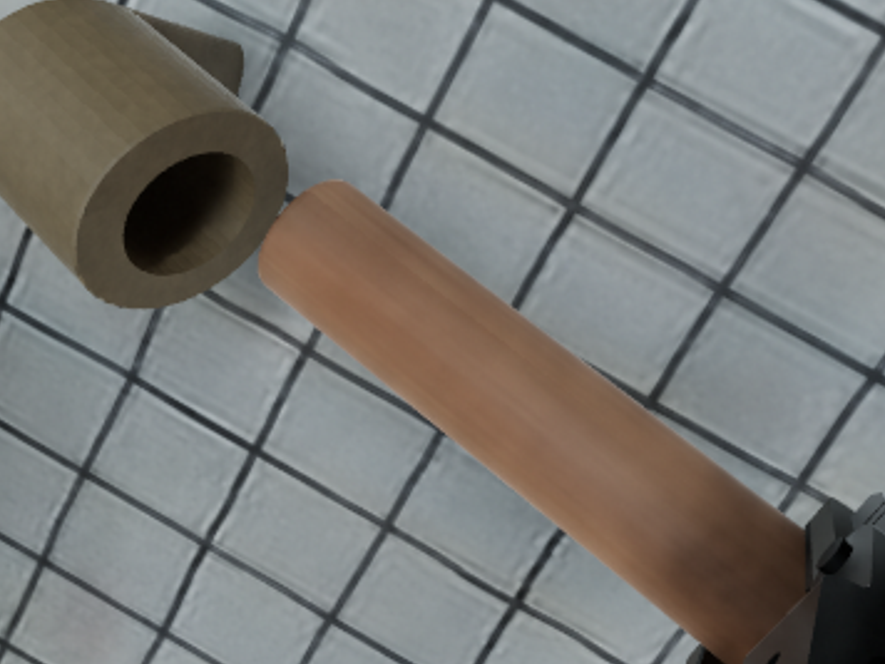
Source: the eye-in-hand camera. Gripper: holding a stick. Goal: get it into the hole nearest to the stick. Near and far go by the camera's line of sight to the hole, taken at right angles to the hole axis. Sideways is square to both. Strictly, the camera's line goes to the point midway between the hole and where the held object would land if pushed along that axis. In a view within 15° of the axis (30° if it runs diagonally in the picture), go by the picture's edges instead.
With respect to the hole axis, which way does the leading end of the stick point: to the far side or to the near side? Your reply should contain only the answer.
near side
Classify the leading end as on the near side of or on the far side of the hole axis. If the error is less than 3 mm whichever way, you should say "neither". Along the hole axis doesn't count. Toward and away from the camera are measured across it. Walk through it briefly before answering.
Leading end at [302, 229], hole at [193, 216]
Gap along the axis ≈ 17.8 mm
Pushed straight in, it lands at [246, 181]
Its miss has a component of 13.1 px to the far side
Scale that way ≈ 3.26 px/mm
Offset = 13.1 / 3.26 = 4.0 mm
=> far side
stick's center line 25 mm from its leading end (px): [397, 304]
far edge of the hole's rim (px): [228, 244]
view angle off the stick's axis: 65 degrees
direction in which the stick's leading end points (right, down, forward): [-0.78, -0.60, 0.19]
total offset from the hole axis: 13.1 mm
